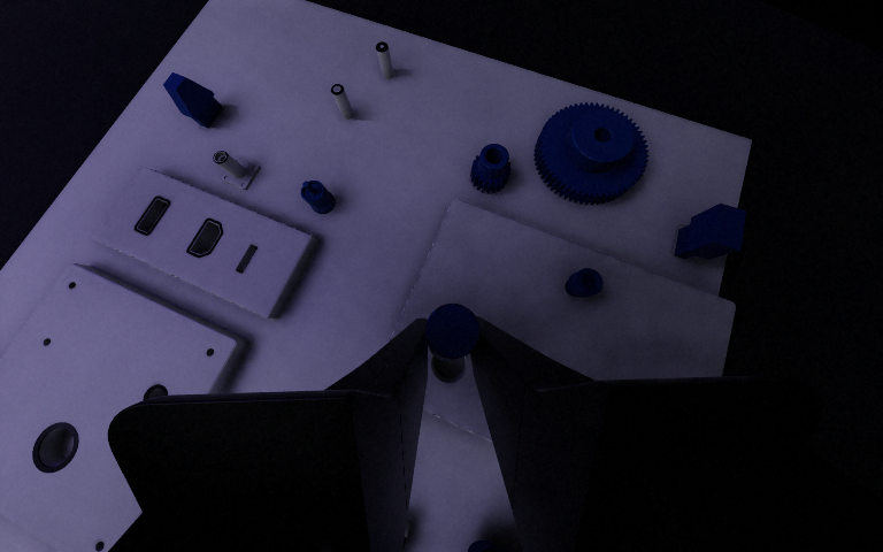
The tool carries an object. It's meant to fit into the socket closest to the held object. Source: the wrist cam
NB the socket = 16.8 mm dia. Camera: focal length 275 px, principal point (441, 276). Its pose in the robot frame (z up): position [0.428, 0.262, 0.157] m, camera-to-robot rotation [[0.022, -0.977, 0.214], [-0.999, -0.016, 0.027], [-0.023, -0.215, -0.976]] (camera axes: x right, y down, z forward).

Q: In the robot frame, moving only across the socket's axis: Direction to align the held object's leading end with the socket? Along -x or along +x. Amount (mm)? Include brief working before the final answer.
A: Move right ≈ 1.3 mm, along [0.02, -1.00, 0.00]
Move toward the bottom of the picture ≈ 9.9 mm, along [-1.00, -0.02, 0.00]
x: 1.3 × 0.02 + 9.9 × -1.0 = -9.9 mm
So: 9.9 mm -x
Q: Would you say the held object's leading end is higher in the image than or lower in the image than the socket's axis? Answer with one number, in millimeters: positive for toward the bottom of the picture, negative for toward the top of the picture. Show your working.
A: Leading end at (446, 343), socket at (449, 364)
Gap along the axis ≈ 6.4 mm
Pushed straight in, it lands at (446, 342)
Its miss has a component of 21.4 px toward the top of the picture
Scale that way ≈ 2.15 px/mm
Offset = 21.4 / 2.15 = 10.0 mm
So: -10.0
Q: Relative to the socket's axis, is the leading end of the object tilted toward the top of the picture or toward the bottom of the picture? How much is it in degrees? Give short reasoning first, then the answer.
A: Leading end at (446, 343)
30 mm back along its center line: (449, 336)
If it were straight, that would be at (445, 345)
The difference has a component of 8.4 px toward the top of the picture
At about 2.87 px/mm, that's 8.4 / 2.87 = 2.9 mm
Its rear end leans asin(2.9 / 30) = 6° that way, so its leading end points toward the bottom of the picture
So: 6° down
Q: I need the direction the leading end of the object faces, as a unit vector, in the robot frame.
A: [-0.10, 0.04, -0.99]
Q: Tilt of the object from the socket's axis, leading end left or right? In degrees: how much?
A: 3° left
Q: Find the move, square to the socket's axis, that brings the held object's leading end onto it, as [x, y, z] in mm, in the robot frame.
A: [-9.9, -1.6, 0.0]
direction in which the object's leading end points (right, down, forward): [-0.02, 0.31, 0.95]
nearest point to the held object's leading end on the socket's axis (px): (449, 365)
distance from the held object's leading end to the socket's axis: 10.0 mm
